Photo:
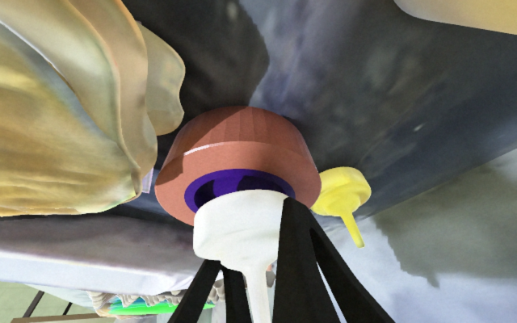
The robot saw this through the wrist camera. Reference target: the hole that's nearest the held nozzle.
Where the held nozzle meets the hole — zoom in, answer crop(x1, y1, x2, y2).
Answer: crop(100, 63, 360, 323)
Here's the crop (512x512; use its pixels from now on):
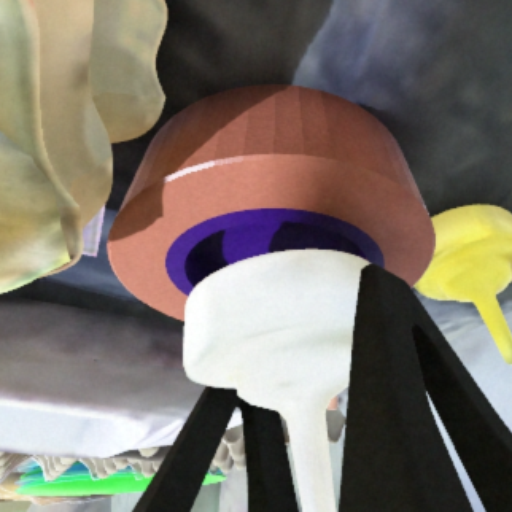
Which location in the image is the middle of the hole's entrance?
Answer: (280, 275)
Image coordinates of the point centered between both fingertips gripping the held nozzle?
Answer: (305, 318)
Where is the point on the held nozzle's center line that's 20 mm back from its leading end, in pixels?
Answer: (300, 373)
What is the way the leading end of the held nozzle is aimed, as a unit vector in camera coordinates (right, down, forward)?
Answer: [-0.18, -0.75, 0.63]
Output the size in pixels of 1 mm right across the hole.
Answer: 3.1
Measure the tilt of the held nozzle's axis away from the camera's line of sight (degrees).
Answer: 68
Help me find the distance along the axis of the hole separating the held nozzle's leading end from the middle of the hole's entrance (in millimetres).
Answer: 9.5
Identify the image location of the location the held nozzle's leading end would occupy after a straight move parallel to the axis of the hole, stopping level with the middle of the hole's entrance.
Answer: (288, 268)
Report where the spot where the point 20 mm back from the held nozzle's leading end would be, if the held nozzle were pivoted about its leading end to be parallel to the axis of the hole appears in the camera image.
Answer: (291, 373)
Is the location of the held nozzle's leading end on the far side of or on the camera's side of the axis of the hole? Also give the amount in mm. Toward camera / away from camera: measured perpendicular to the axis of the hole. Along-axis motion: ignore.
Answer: 4.4 mm to the camera's side
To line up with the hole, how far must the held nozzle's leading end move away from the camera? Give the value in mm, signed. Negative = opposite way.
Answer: +4.4
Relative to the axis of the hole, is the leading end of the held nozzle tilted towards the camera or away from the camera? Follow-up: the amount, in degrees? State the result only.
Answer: 3° towards
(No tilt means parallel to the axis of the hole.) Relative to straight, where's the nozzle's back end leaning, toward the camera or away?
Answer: It's leaning away from the camera.
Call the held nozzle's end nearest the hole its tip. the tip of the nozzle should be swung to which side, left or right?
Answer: right
